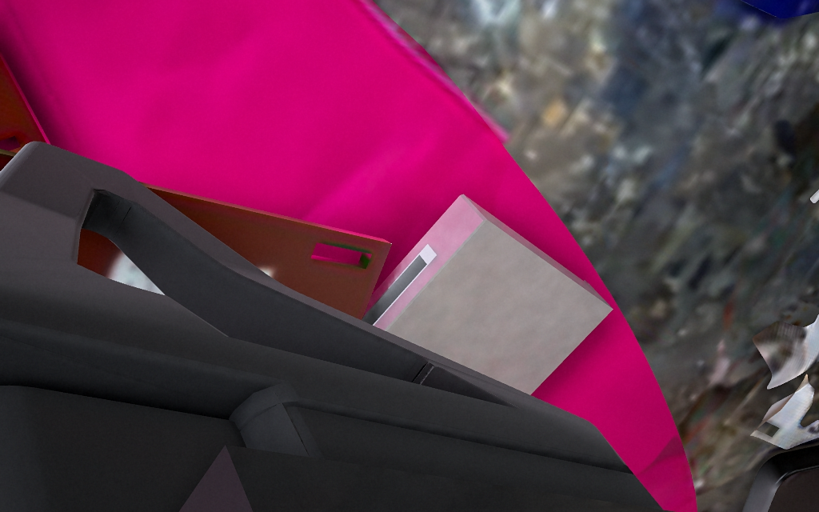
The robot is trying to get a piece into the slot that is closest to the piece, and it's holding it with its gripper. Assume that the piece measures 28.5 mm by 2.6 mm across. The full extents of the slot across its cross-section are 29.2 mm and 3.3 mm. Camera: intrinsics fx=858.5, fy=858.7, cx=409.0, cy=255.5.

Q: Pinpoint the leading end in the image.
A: (361, 307)
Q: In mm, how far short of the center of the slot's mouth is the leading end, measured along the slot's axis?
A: 4 mm
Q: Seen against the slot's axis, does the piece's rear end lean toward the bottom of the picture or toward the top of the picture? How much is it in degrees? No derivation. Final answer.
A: Down, 12 degrees
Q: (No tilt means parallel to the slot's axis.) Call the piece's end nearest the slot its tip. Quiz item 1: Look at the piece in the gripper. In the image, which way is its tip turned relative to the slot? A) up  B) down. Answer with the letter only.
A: A
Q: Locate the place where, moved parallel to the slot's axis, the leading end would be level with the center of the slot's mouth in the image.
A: (374, 313)
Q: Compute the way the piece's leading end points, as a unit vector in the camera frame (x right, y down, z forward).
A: [0.67, 0.15, 0.73]
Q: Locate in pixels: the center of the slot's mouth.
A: (375, 312)
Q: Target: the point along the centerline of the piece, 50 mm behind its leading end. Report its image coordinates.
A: (133, 274)
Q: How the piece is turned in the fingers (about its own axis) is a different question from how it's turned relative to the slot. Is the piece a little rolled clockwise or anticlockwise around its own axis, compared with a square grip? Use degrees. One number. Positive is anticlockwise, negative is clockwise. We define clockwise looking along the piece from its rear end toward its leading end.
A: 14
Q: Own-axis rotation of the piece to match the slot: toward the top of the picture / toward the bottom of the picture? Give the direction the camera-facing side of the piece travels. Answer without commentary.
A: Down
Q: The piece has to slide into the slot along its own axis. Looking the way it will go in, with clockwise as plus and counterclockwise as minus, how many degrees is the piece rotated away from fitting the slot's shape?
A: -15°
